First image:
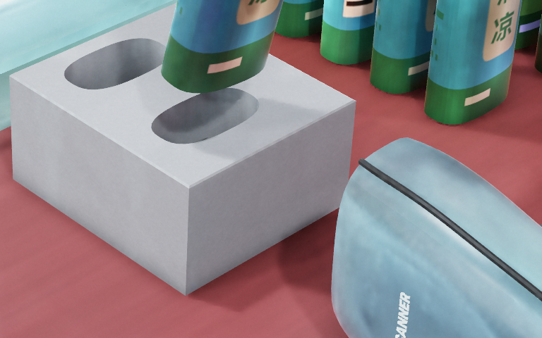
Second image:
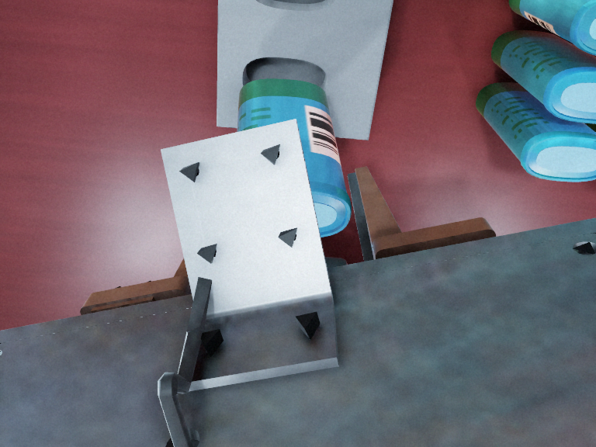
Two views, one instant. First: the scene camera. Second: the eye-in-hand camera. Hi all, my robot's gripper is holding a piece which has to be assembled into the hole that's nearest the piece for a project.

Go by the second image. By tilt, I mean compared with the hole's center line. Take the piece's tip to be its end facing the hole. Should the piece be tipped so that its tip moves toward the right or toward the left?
Its tip should move toward the right.
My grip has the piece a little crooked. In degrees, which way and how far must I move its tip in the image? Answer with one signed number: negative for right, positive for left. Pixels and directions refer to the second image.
-5°
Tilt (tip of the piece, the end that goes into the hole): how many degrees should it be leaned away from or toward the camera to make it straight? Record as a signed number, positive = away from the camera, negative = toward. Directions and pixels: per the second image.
9°
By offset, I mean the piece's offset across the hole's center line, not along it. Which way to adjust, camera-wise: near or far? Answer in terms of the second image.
Near.
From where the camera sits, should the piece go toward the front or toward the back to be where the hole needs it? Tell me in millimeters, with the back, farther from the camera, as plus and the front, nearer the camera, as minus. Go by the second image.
-2.7 mm
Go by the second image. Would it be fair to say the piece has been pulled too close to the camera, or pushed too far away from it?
pushed
